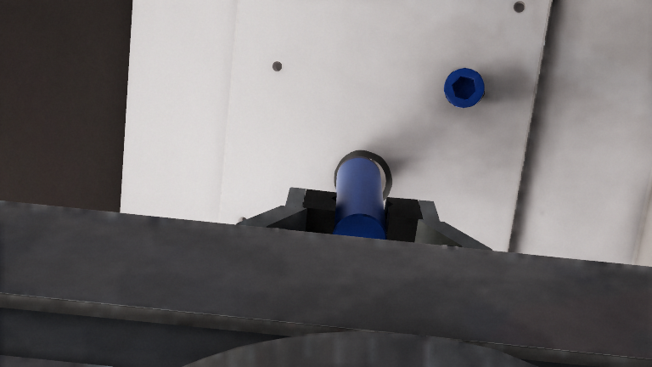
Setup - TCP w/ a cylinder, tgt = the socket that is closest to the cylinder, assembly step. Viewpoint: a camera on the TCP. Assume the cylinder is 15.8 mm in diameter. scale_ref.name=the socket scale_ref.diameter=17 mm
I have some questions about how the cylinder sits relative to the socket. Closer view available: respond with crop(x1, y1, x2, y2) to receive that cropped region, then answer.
crop(290, 120, 420, 250)
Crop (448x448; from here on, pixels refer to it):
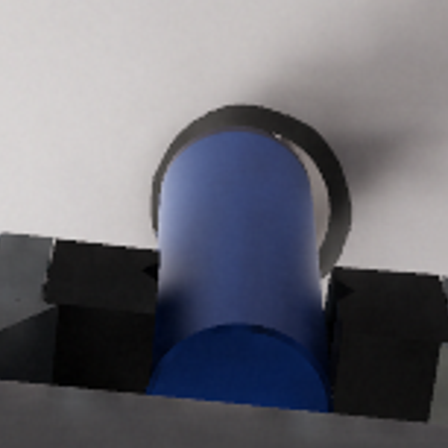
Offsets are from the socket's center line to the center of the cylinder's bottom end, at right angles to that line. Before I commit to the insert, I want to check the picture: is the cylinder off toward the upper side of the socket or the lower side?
It's off toward the upper side in the picture.
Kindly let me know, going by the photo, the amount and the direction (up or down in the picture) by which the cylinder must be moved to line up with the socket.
Down, 2.2 mm
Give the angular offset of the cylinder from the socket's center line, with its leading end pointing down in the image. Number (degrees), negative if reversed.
-14
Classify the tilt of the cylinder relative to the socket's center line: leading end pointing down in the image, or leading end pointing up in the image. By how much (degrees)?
14° up
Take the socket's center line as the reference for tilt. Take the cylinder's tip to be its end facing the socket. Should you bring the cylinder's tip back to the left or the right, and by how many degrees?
The right, 11°
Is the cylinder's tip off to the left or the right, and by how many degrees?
The left, 11°
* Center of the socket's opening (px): (250, 208)
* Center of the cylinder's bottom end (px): (236, 194)
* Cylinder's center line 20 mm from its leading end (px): (236, 271)
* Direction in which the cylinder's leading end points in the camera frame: [0.04, -0.38, 0.92]
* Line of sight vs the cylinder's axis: 22°
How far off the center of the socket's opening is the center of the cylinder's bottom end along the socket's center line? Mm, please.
Hard to tell from nearly end-on: roughly 0 to 23 mm. A look from the side would settle it.
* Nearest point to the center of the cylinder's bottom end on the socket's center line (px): (240, 216)
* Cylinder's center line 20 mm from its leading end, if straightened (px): (197, 222)
